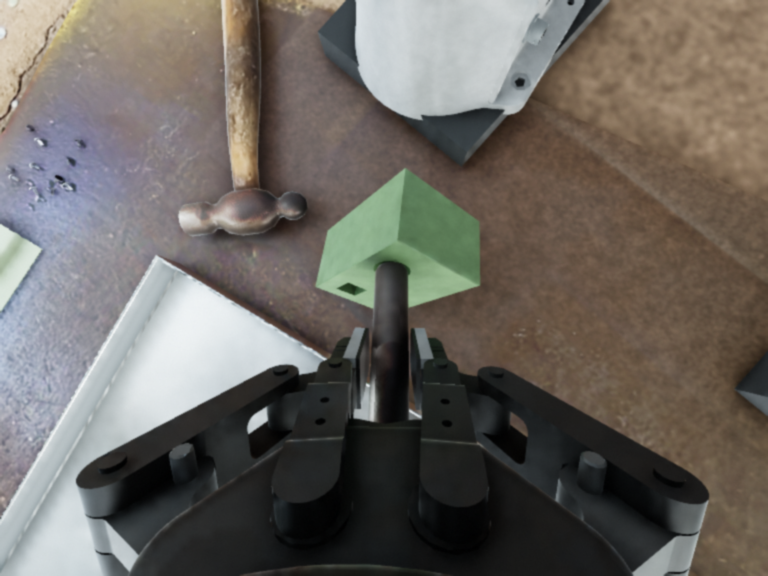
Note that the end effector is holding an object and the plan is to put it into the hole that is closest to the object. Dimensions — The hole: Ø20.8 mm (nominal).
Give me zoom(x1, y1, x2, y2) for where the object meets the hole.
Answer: zoom(300, 220, 480, 400)
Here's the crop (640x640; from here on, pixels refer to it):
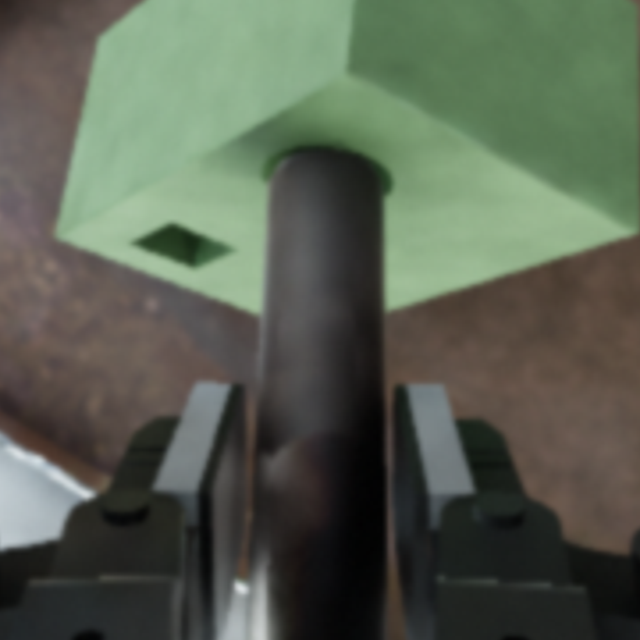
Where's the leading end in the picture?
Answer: [326, 171]
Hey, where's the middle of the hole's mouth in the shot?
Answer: [327, 179]
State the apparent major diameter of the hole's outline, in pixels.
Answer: 132
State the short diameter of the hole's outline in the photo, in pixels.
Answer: 61
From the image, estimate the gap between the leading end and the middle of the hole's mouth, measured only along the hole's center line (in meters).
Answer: 0.0009
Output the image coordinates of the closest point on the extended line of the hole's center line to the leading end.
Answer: [326, 184]
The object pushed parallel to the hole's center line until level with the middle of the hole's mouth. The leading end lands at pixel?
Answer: [326, 166]
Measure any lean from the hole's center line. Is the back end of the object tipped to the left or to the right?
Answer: right
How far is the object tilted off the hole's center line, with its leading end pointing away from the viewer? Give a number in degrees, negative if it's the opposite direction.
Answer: -0.7
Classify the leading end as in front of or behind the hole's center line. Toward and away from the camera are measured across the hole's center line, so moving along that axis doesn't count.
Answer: In front
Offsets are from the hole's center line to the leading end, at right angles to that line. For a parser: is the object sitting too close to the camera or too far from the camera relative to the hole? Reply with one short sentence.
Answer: It is too close to the camera.
